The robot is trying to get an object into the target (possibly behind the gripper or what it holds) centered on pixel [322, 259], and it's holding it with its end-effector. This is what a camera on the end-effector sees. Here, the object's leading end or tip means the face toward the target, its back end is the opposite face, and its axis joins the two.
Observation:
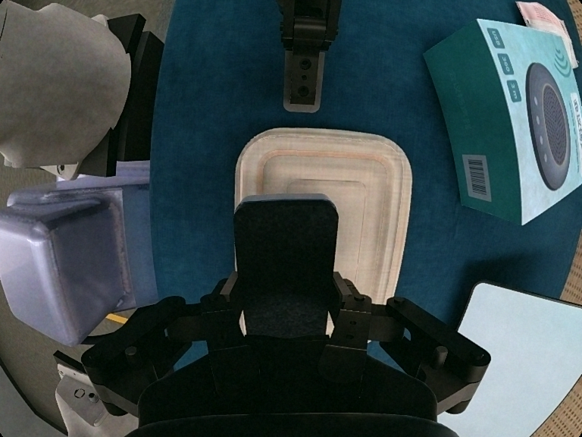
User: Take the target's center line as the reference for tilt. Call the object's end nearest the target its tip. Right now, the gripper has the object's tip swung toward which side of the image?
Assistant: Right
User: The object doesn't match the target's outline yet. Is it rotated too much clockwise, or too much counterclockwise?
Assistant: It's rotated too much counterclockwise.
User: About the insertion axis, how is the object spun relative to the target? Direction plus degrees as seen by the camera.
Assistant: CCW 1.9°
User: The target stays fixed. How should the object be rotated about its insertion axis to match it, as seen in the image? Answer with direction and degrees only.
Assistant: clockwise 1.9 degrees
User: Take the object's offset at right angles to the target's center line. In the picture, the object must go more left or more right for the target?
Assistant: More right
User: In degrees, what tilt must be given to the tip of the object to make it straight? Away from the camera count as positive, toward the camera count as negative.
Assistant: +7.4°
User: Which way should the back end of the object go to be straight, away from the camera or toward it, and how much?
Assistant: Toward the camera, 7.4 degrees.
